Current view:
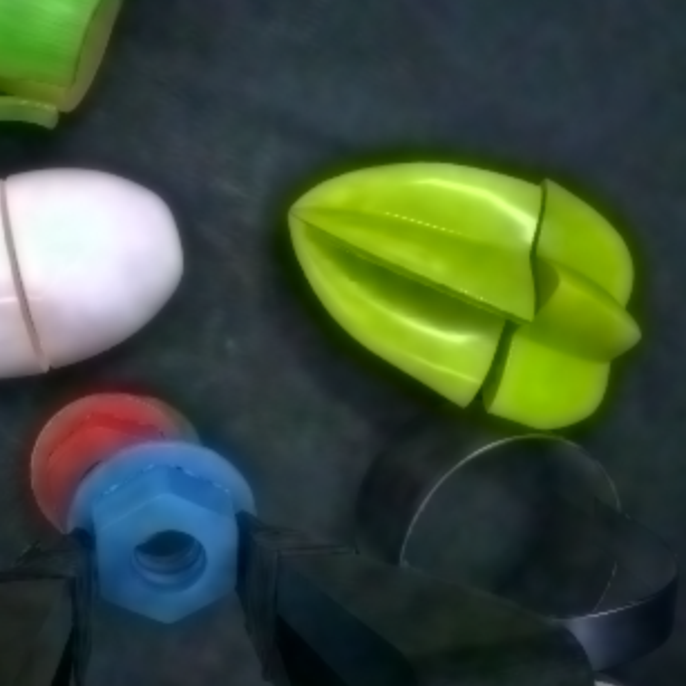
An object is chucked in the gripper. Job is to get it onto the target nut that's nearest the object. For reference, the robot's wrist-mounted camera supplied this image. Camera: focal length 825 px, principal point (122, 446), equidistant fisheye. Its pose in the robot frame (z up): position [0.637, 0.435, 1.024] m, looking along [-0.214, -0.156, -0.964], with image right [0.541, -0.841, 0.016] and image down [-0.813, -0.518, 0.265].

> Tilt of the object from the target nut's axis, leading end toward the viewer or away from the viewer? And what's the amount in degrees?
11° toward
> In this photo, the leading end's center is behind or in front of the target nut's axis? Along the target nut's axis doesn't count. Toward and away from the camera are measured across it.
behind
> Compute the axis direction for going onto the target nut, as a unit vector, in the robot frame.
[0.00, 0.00, -1.00]
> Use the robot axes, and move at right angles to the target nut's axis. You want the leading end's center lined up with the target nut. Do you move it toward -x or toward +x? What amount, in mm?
3 mm -x
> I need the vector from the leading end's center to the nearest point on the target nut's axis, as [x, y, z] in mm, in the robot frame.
[-3.3, 8.4, 0.0]
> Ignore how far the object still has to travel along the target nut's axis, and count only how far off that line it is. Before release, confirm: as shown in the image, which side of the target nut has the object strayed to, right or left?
Right
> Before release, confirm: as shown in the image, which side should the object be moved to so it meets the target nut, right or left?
Left
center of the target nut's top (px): (112, 490)
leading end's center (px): (161, 522)
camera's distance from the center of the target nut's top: 16.2 cm
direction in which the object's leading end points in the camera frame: [-0.04, -0.44, 0.89]
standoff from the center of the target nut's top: 13 mm
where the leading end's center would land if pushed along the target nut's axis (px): (157, 499)
